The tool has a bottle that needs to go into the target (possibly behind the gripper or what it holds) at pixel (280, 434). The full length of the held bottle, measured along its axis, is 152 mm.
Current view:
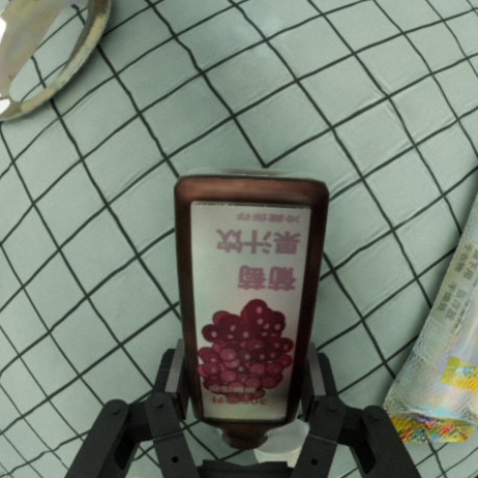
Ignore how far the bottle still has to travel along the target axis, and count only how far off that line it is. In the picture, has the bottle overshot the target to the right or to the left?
It has overshot to the left.

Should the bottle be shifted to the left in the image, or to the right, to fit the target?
It should be shifted to the right.

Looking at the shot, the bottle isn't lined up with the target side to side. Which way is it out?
Left

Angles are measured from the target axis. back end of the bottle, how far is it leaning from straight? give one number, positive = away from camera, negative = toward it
-18°

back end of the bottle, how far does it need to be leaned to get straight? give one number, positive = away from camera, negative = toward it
+18°

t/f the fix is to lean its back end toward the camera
false

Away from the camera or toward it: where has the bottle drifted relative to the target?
Away from it

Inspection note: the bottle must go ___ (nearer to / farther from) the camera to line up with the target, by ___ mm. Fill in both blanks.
Nearer to, 5 mm

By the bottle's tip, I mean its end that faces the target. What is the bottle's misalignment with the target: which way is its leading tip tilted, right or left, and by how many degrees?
Left, 11 degrees

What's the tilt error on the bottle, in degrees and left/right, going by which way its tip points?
11° left
